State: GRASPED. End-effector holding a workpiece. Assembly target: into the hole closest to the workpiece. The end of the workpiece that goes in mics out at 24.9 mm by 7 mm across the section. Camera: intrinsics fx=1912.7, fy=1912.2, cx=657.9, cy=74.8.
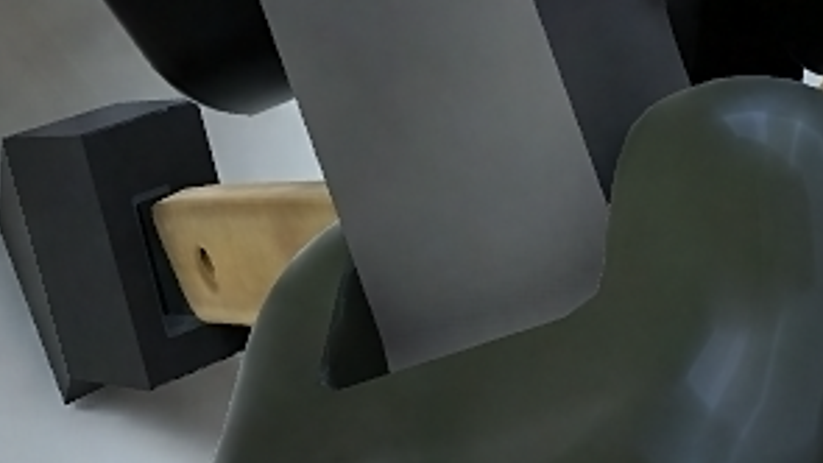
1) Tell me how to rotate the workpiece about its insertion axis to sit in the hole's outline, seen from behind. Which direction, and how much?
Clockwise, 7 degrees

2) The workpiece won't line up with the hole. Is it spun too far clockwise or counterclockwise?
It's spun 7° too far counterclockwise.

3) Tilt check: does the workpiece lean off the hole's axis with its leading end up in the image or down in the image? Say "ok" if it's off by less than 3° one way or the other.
ok

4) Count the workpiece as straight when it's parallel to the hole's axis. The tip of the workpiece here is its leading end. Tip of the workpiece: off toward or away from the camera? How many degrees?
Away, 11°

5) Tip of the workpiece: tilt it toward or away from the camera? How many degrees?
Toward, 11°
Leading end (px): (185, 256)
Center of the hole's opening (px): (167, 261)
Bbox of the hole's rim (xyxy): [133, 192, 202, 330]
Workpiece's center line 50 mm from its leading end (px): (277, 257)
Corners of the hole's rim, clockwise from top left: (133, 204), (168, 192), (202, 316), (167, 330)
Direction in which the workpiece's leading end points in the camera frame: [-0.52, 0.08, 0.85]
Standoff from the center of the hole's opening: 6.0 mm
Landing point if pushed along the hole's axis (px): (169, 255)
